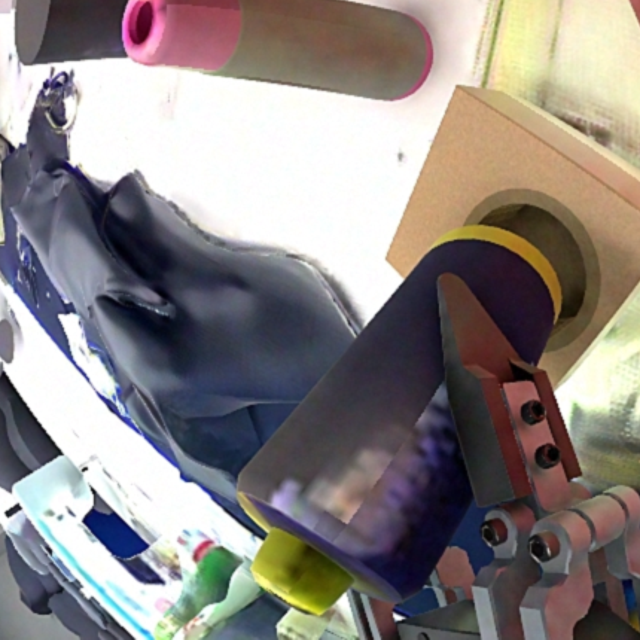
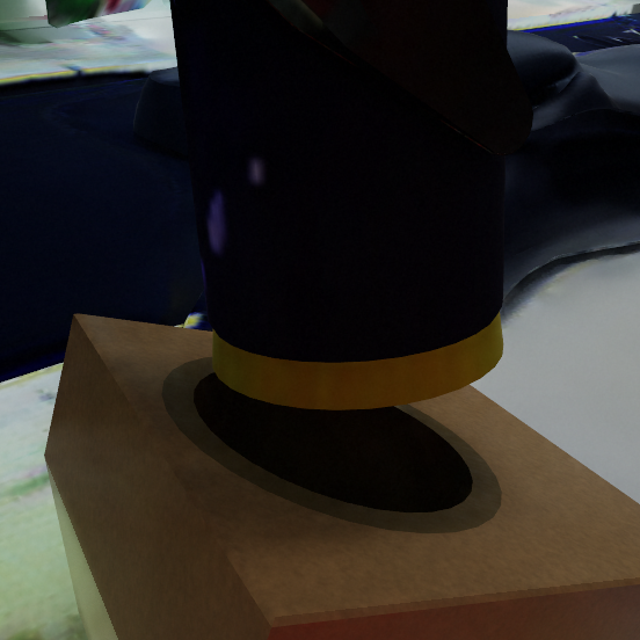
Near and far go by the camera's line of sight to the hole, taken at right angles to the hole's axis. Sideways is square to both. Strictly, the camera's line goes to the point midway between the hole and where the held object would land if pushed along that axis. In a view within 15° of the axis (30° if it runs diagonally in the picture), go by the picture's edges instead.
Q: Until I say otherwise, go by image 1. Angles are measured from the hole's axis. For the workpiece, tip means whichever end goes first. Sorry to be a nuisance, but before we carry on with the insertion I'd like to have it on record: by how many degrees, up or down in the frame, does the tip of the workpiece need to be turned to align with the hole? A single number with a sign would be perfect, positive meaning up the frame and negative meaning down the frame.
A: -22°
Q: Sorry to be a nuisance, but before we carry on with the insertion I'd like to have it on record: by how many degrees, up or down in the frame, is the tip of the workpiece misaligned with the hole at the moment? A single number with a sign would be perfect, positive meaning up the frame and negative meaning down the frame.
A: +22°
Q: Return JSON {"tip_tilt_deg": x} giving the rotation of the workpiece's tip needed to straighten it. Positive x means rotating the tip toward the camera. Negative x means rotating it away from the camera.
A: {"tip_tilt_deg": 5}
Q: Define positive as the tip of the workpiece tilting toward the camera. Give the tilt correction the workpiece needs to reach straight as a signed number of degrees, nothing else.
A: 5
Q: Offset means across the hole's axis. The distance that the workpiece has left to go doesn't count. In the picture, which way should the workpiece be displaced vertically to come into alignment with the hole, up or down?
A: Up
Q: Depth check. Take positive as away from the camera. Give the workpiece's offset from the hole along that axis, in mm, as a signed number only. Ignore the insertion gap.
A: +5
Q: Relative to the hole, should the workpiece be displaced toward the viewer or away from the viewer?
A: Toward the viewer
